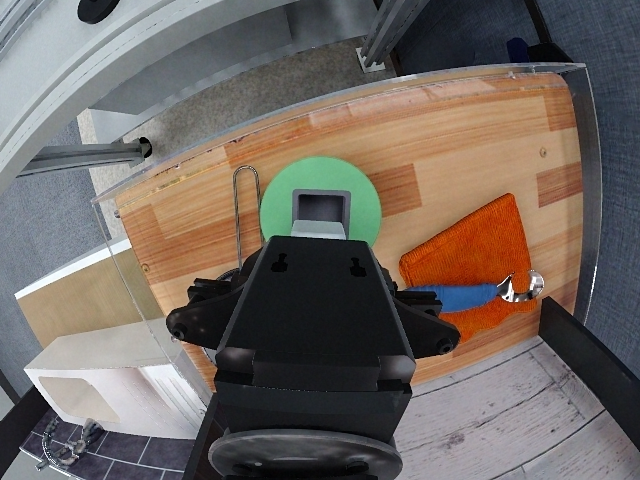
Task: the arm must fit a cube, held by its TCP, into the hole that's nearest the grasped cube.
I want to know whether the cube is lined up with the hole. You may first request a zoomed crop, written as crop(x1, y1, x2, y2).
crop(230, 180, 390, 340)
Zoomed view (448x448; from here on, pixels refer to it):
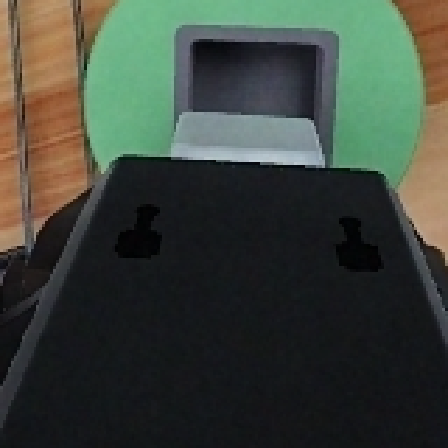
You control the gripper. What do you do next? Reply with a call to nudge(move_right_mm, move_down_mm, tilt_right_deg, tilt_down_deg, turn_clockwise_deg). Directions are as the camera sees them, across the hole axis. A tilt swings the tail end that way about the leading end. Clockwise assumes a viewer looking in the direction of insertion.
nudge(2.3, -11.0, 0, -1, -2)
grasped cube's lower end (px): (243, 176)
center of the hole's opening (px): (254, 107)
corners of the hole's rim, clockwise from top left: (189, 39), (324, 44), (317, 172), (187, 168)
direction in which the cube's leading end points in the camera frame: [0.00, -0.31, 0.95]
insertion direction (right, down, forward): [-0.01, -0.29, 0.96]
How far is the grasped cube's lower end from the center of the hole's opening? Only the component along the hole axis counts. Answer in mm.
Hard to tell from nearly end-on: probably 7 to 23 mm. A side view would settle it.
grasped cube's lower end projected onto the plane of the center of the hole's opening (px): (243, 160)
